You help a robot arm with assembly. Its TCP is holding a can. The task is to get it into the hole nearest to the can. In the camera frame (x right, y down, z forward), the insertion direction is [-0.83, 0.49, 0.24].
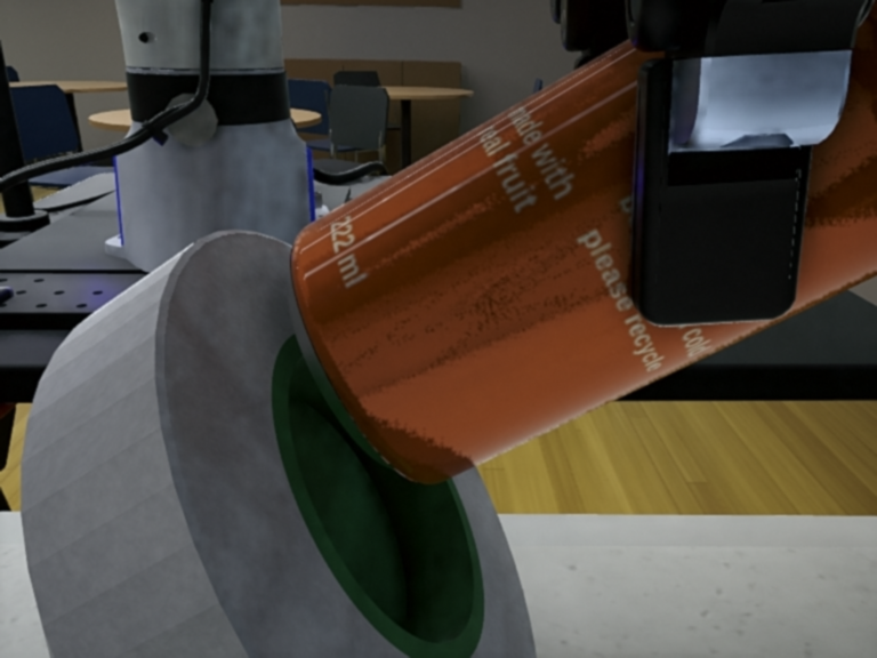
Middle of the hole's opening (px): (390, 483)
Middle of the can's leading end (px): (353, 365)
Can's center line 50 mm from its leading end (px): (575, 248)
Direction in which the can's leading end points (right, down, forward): [-0.87, 0.45, 0.19]
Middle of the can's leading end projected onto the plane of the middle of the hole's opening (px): (333, 377)

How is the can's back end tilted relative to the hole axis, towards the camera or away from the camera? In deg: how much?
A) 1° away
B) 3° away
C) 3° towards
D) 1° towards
B

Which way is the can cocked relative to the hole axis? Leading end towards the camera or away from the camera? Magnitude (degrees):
Towards, 3°

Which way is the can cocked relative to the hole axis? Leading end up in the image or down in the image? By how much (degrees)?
Up, 3°

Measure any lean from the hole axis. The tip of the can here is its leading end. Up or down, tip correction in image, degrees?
Down 3°

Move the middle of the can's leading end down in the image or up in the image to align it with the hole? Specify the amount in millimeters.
Down, 25 mm
